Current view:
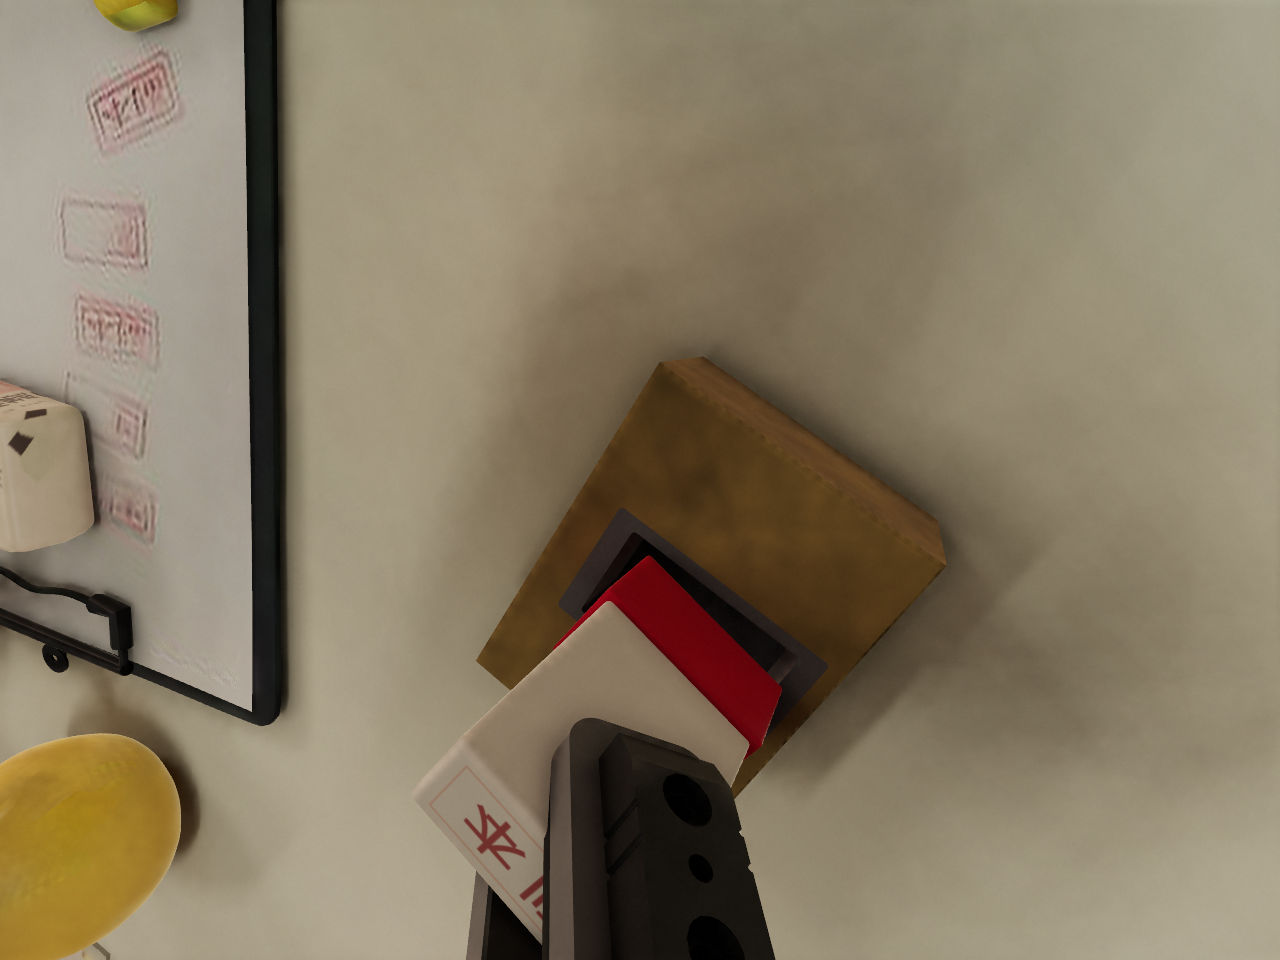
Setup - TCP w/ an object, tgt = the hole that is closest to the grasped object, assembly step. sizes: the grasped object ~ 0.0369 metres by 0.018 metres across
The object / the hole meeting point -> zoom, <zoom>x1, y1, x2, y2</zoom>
<zoom>460, 350, 1010, 900</zoom>
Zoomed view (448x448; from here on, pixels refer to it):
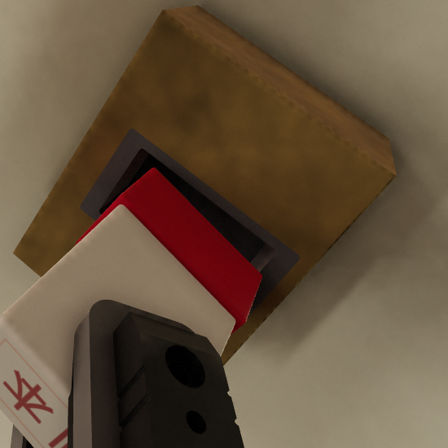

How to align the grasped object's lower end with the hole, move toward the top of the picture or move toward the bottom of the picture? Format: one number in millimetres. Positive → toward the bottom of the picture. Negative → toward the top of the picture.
-0.5
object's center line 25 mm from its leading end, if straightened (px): [150, 292]
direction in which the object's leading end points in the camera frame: [0.36, -0.20, 0.91]
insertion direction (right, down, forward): [0.35, -0.20, 0.92]
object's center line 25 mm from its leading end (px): [148, 291]

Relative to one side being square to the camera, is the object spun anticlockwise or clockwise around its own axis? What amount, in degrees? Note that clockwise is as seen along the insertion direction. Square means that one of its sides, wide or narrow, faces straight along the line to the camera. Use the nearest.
9° clockwise

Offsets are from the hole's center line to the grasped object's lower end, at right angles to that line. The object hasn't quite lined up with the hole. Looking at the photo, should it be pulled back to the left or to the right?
It should be pulled back to the left.

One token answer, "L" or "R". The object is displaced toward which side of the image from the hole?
R

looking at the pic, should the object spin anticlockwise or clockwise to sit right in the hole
anticlockwise

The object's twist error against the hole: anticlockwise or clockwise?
The twist error is clockwise.
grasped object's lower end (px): [184, 241]
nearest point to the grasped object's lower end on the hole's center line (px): [177, 238]
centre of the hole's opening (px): [182, 230]
